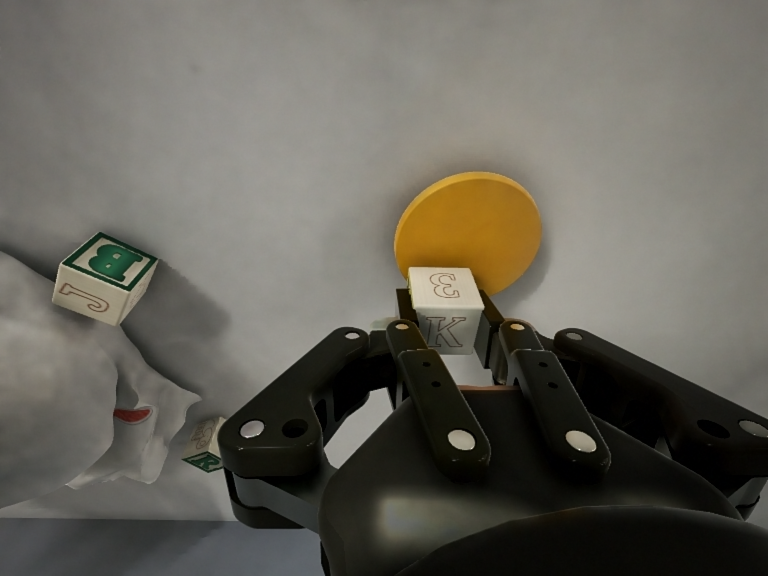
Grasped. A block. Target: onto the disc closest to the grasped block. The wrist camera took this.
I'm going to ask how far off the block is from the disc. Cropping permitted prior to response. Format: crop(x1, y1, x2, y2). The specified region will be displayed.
crop(270, 100, 660, 490)
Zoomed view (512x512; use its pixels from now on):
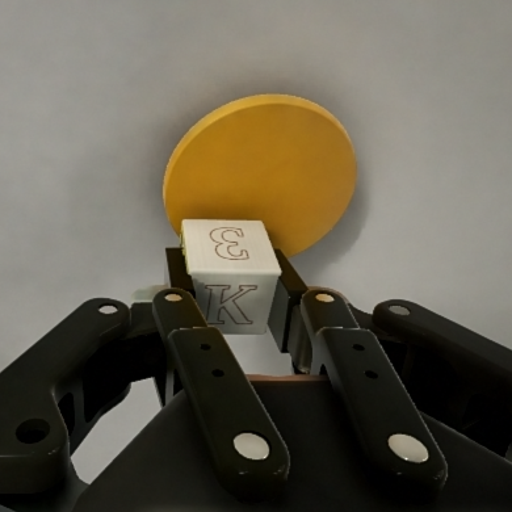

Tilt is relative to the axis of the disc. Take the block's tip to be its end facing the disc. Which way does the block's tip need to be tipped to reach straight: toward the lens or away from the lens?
Toward the lens, by 2.1°.

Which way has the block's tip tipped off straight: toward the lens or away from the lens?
Away from the lens, by 2.1°.

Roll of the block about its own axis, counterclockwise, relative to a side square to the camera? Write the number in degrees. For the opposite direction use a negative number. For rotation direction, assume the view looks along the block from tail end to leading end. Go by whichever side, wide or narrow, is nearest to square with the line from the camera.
-16.5

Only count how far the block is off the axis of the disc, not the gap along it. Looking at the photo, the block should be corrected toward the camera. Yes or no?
Yes

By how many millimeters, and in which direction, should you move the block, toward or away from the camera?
14.4 mm toward the camera

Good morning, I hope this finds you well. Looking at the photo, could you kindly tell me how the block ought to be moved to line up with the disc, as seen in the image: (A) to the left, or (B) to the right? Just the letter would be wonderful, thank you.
B

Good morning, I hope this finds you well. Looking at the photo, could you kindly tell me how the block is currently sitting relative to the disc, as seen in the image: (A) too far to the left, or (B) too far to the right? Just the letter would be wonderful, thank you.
A
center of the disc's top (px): (259, 195)
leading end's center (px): (217, 250)
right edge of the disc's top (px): (359, 165)
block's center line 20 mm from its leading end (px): (225, 285)
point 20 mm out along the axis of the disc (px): (272, 227)
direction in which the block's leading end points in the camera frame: [-0.02, -0.60, 0.80]
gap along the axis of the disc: 7.2 mm
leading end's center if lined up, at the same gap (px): (263, 206)
